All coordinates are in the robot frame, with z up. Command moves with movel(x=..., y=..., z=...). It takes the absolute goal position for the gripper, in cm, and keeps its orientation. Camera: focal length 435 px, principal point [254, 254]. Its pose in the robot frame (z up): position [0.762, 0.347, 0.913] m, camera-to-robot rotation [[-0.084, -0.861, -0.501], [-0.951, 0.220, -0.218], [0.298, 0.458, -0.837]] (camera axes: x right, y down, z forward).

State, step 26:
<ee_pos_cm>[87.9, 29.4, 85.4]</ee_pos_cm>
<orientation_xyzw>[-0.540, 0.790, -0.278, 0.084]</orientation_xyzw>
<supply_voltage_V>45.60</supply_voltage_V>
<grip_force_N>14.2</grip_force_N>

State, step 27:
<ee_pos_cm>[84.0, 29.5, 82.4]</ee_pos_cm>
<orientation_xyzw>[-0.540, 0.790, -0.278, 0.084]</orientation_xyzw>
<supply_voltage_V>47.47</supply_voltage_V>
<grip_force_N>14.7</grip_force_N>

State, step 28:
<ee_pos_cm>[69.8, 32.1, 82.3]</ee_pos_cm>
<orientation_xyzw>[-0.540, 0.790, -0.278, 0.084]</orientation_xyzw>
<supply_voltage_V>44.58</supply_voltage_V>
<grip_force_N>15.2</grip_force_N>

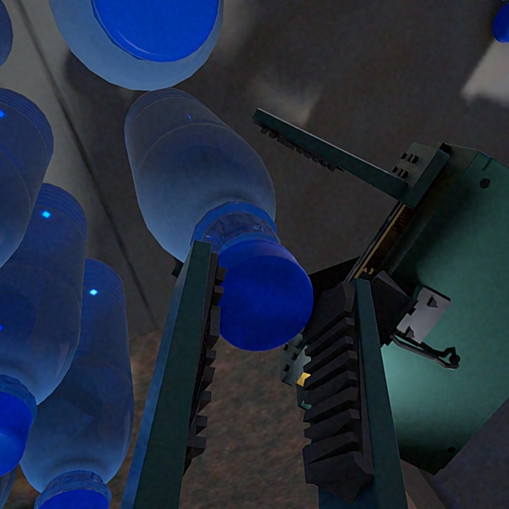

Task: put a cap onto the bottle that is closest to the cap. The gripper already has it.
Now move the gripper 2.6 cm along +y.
movel(x=69.8, y=34.7, z=82.3)

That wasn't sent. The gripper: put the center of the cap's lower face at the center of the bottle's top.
movel(x=69.7, y=31.8, z=81.0)

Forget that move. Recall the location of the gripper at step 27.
[84.0, 29.5, 82.4]

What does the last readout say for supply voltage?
44.58 V
